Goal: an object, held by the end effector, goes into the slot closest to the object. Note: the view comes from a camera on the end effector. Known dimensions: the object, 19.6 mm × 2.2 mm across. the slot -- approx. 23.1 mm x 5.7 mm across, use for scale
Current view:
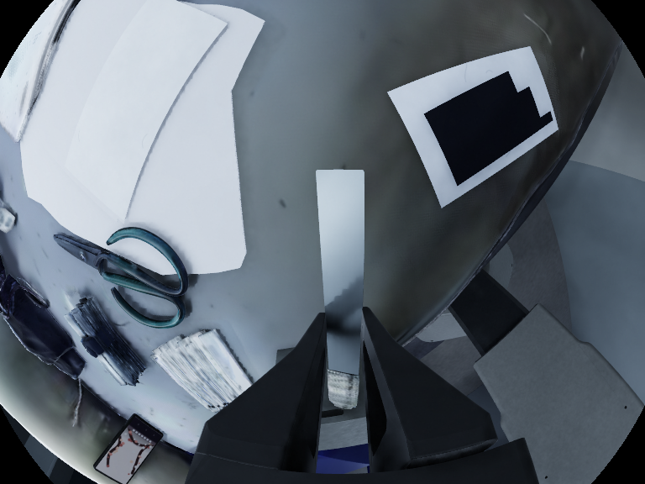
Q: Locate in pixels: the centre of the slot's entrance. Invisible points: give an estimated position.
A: (327, 413)

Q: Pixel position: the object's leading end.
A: (343, 407)

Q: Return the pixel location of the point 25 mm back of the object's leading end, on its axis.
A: (343, 389)

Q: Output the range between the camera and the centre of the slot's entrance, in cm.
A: 18.6 cm

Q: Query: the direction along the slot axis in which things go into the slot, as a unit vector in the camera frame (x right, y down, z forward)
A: [0.21, 0.90, 0.39]

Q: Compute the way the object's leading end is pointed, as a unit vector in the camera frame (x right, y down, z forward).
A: [0.05, 0.91, 0.40]

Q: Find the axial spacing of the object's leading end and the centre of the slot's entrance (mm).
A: 3

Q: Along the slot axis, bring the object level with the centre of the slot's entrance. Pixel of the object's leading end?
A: (343, 409)

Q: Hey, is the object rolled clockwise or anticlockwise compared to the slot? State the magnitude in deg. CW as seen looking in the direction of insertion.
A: 22.3 degrees clockwise

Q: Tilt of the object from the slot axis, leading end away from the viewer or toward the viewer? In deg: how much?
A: 3.3 degrees away

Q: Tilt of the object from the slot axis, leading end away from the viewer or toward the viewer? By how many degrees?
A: 3.3 degrees away

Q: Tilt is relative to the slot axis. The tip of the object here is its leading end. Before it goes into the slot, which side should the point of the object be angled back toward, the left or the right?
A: It should be angled back toward the right.

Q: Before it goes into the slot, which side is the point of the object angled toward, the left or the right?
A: It's angled toward the left.

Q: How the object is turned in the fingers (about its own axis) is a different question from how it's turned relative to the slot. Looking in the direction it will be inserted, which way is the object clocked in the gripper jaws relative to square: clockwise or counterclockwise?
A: Clockwise

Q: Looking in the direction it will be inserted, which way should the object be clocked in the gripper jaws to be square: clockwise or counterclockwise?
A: Counterclockwise
